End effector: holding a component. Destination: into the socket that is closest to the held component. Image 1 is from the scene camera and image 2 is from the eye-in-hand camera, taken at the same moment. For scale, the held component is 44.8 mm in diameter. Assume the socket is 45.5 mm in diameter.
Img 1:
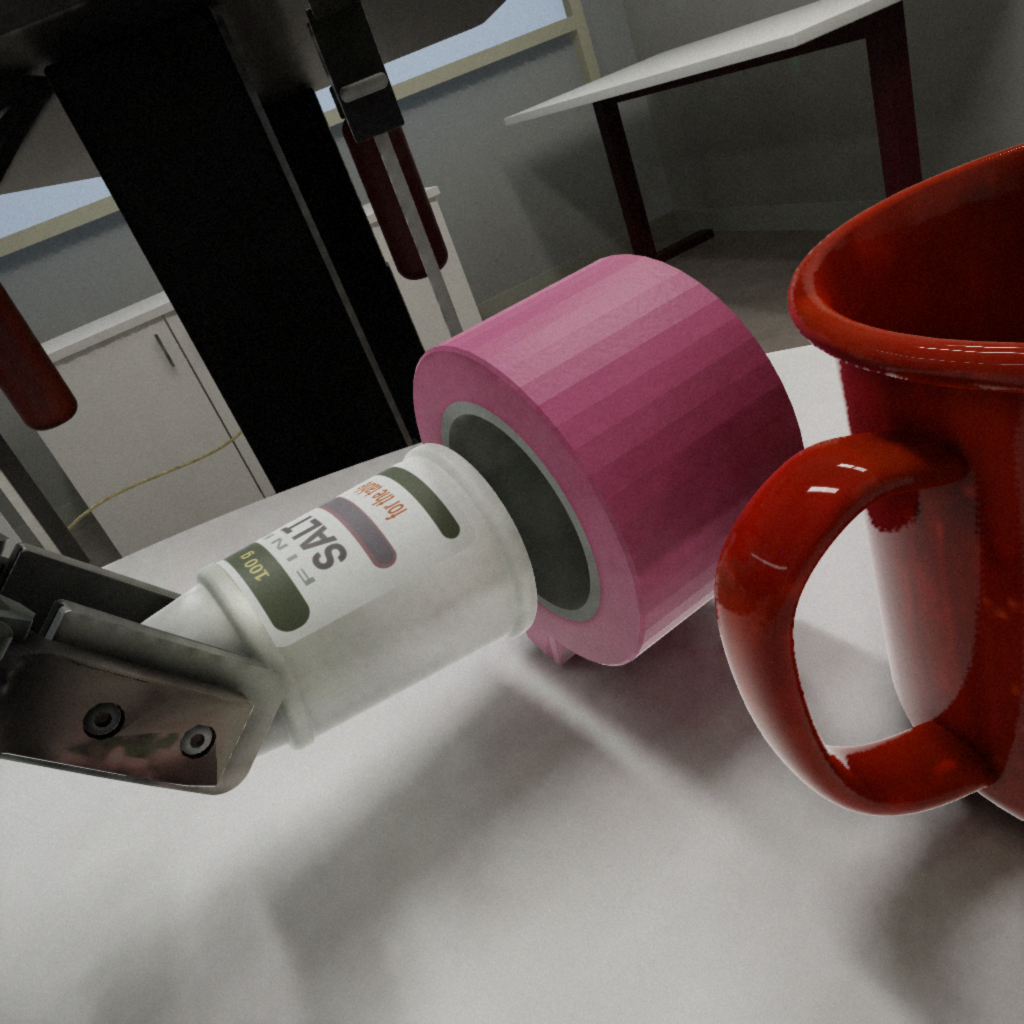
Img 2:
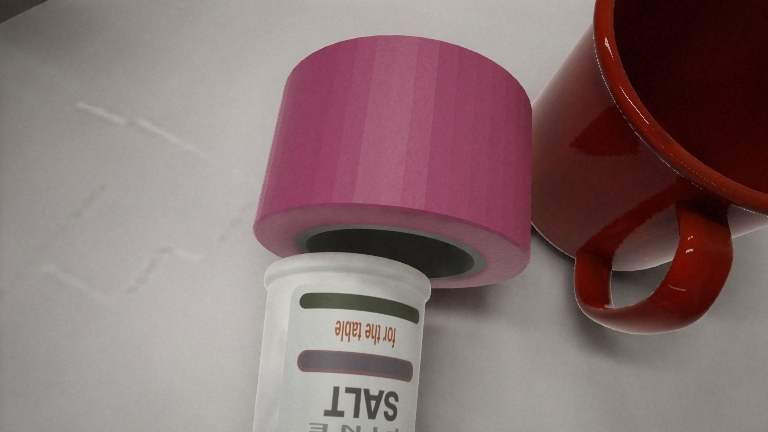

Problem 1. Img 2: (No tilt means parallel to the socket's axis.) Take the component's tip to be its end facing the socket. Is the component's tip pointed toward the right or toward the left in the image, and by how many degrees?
Toward the left, 3°
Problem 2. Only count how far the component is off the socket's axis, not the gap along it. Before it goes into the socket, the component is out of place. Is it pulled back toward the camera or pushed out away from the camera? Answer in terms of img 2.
Pushed out
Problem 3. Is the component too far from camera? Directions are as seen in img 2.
Yes
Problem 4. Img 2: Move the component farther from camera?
No
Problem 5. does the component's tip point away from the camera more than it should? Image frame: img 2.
yes
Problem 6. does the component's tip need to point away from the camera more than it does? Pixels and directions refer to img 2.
no
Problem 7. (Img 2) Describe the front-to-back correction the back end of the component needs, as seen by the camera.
Leaning away from the camera
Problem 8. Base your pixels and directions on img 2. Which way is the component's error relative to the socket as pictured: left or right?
Left
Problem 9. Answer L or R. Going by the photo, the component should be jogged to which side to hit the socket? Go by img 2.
R
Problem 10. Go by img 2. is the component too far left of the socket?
yes
